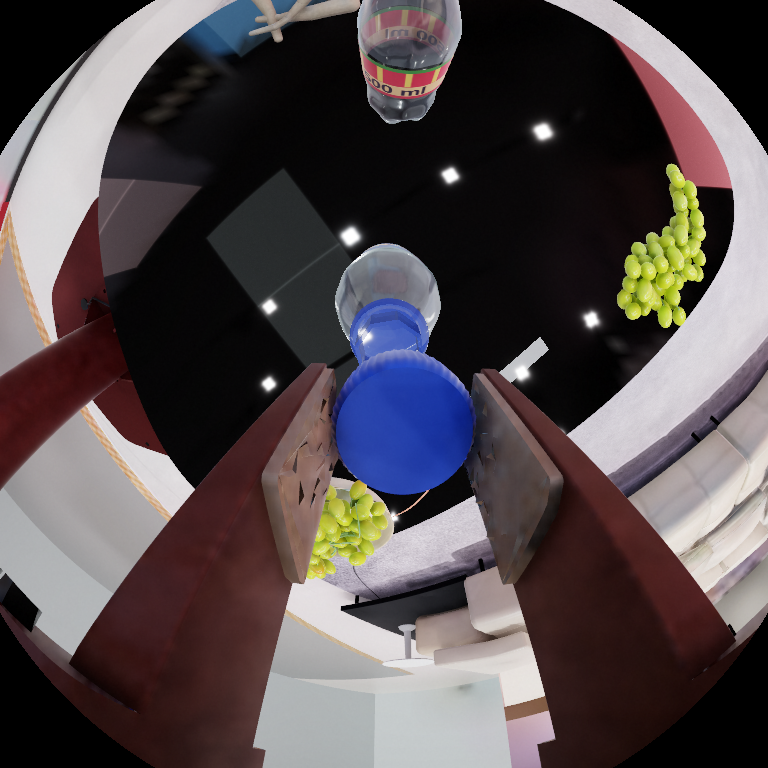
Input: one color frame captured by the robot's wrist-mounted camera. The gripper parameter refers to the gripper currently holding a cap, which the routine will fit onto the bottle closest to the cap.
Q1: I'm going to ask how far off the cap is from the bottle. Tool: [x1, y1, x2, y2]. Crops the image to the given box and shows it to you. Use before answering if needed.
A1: [260, 210, 520, 470]
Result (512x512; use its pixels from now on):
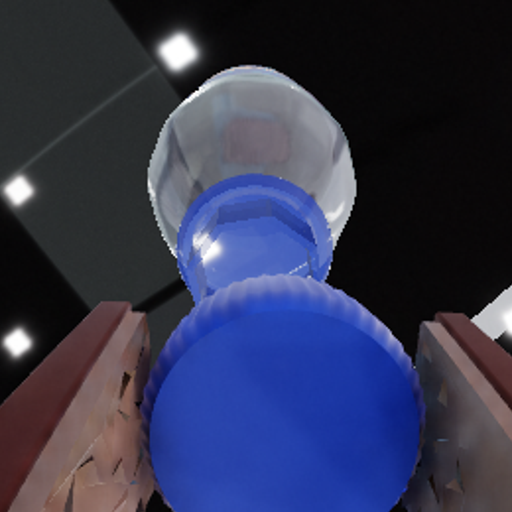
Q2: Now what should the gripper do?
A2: Tilt the cap's rear end 15° further from the camera, pivoting on its leading end. Shift the cap 2.3 mm to the left. Then guide it straight on.
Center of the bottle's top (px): (255, 281)
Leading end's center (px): (278, 396)
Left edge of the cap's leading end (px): (156, 403)
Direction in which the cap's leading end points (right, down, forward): [0.01, -0.22, 0.98]
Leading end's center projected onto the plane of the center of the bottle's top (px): (268, 282)
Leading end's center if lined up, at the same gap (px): (259, 396)
